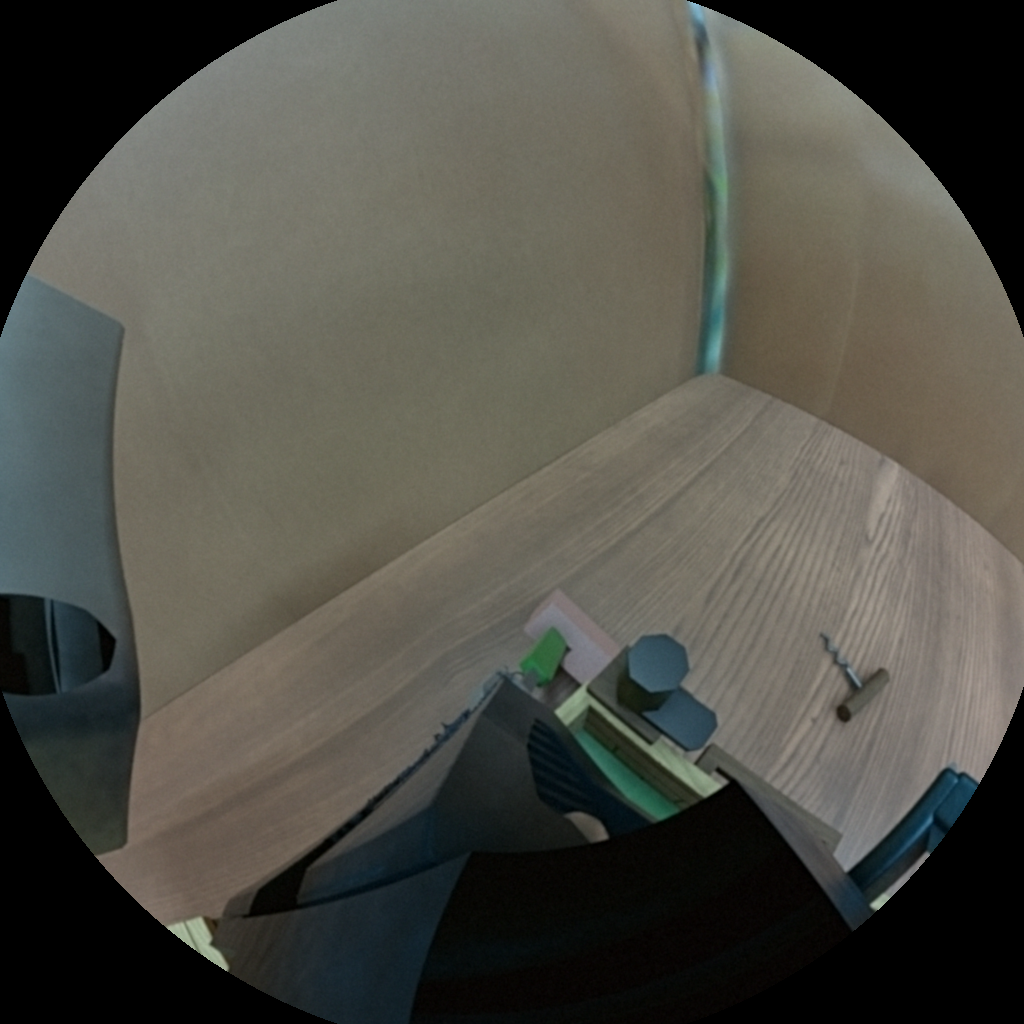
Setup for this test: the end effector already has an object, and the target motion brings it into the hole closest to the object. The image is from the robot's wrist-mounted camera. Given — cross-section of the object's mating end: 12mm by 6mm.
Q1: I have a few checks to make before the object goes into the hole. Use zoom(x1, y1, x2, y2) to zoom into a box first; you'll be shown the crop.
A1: zoom(500, 590, 600, 690)
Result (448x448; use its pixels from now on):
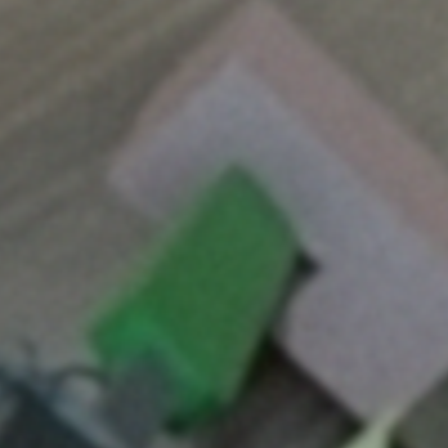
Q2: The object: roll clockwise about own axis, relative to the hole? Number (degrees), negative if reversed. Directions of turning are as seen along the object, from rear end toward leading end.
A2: +6
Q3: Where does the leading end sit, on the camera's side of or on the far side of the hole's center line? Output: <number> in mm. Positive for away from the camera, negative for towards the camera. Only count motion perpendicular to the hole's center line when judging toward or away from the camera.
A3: -6
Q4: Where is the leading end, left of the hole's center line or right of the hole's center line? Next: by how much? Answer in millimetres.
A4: 2 mm left
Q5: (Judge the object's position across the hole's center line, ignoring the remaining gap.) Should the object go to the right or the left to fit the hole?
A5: It should go to the right.
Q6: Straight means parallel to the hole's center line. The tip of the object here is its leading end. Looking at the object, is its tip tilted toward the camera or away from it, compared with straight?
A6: away
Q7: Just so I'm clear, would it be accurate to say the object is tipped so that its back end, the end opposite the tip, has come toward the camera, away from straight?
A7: Yes
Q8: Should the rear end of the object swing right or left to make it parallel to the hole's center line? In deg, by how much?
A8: 4° right
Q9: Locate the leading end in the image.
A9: (251, 211)
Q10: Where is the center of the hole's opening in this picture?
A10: (262, 251)
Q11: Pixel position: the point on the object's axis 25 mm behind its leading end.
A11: (219, 264)
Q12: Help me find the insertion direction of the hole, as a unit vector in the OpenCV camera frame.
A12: [0.18, 0.05, 0.98]
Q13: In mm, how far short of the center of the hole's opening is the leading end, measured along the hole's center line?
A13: 4 mm
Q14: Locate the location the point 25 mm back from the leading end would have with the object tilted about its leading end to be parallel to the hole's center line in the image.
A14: (234, 278)
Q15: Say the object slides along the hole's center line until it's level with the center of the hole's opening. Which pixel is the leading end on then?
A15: (253, 203)
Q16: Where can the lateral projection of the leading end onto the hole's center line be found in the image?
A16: (260, 261)
